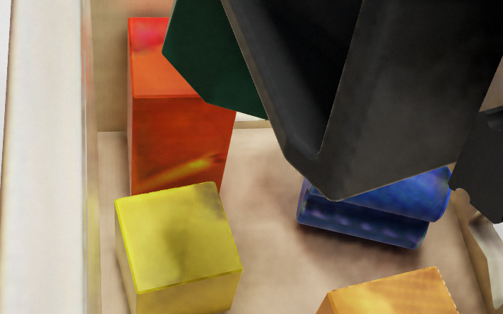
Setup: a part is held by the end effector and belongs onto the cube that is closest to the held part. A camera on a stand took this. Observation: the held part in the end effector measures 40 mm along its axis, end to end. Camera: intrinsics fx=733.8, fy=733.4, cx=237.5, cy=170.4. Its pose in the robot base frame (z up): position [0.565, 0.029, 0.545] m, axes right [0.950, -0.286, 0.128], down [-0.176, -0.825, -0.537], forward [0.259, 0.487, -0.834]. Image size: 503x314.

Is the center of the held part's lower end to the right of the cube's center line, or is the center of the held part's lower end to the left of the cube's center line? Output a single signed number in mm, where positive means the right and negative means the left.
9.5

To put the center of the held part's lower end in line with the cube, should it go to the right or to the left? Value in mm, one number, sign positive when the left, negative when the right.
9.5

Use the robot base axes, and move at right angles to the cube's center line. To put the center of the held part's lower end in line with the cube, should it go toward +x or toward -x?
-x

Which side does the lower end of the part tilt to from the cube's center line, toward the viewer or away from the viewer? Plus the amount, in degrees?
toward, 8.4 degrees

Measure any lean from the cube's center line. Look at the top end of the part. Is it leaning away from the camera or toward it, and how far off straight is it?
Away from the camera, 8.4 degrees

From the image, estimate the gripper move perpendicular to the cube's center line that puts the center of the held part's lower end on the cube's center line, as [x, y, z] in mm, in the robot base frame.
[-14.7, -9.8, 0.0]

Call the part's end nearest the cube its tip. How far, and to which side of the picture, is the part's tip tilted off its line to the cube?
9.3° to the left

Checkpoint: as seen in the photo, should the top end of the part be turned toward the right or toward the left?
left

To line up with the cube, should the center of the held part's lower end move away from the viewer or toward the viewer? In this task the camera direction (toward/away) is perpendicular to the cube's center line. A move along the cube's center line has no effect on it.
toward

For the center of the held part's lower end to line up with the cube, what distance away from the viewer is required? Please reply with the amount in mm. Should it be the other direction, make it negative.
-14.8

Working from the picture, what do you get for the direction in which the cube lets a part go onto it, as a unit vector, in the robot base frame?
[0.00, 0.00, -1.00]

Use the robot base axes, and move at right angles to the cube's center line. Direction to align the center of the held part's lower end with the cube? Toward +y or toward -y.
-y

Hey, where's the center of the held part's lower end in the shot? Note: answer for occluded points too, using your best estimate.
[248, 55]

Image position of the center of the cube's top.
[177, 233]

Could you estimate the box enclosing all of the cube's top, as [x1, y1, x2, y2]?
[112, 178, 244, 294]

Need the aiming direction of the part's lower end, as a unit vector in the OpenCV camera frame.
[-0.30, 0.62, 0.73]

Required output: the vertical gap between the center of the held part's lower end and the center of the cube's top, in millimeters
59.3 mm

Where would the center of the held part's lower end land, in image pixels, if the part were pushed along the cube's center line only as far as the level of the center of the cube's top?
[219, 193]
